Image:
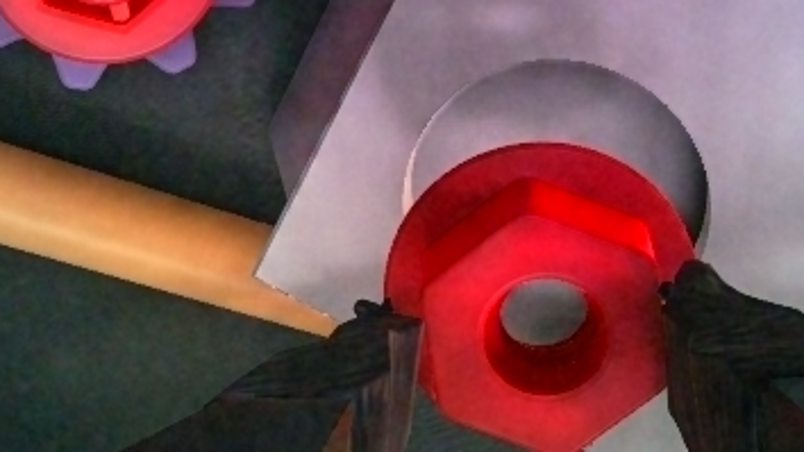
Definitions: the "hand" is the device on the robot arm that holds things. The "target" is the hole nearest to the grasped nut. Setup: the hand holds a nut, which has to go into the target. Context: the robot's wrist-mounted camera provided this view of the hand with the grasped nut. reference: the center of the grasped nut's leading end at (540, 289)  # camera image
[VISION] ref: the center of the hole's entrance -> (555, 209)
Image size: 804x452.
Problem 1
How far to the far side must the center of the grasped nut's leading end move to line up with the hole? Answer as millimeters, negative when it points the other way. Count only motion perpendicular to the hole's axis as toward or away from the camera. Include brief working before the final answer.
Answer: Leading end at (540, 289), hole at (555, 209)
Gap along the axis ≈ 26.1 mm
Pushed straight in, it lands at (552, 212)
Its miss has a component of 3.8 px to the far side
Scale that way ≈ 7.46 px/mm
Offset = 3.8 / 7.46 = 0.5 mm
Answer: -0.5

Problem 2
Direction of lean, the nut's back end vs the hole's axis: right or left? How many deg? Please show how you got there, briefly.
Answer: Leading end at (540, 289)
10 mm back along its center line: (544, 326)
If it were straight, that would be at (535, 326)
The difference has a component of 9.5 px right
At about 9.69 px/mm, that's 9.5 / 9.69 = 1.0 mm
Its back end leans asin(1.0 / 10) = 6° that way, so its leading end points left
Answer: right, 6 degrees

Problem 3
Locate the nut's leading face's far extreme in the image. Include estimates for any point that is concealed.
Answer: (520, 432)

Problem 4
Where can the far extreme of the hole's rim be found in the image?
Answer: (534, 350)

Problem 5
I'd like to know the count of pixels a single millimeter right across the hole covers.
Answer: 7.9

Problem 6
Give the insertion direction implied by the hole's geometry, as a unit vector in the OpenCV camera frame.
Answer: [0.11, -0.21, 0.97]

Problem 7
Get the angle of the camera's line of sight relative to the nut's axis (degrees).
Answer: 22 degrees
